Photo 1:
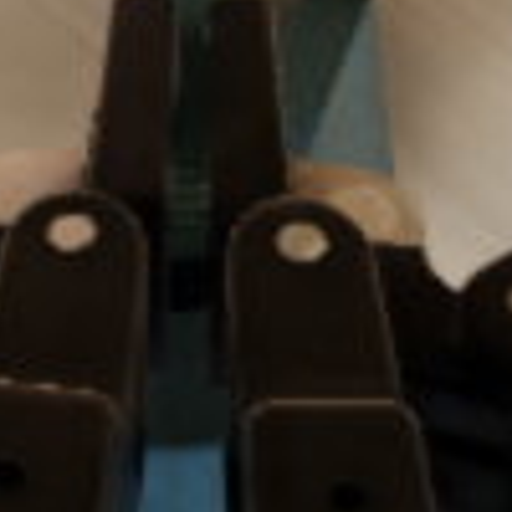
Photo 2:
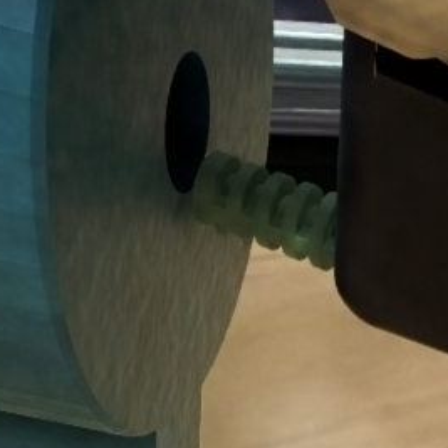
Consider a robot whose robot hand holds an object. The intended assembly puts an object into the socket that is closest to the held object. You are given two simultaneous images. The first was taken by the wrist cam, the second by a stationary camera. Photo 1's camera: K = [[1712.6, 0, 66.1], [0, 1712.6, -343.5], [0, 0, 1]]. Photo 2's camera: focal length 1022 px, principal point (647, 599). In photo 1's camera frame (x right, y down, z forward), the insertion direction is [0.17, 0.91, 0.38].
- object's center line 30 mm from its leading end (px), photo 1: (190, 20)
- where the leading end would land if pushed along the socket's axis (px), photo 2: (193, 182)
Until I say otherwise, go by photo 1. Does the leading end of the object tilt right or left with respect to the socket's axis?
left
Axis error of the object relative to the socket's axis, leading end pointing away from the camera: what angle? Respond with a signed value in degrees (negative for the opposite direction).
0
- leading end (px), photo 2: (209, 186)
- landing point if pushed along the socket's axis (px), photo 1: (187, 250)
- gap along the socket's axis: 1.2 mm
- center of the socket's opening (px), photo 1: (183, 280)
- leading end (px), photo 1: (186, 242)
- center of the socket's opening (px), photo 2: (188, 124)
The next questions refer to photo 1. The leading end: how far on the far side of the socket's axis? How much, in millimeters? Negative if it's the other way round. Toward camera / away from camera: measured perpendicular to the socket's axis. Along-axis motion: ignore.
4.6
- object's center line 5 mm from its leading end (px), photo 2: (271, 210)
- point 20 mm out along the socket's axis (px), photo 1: (157, 137)
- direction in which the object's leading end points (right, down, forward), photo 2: [-0.94, -0.33, -0.09]
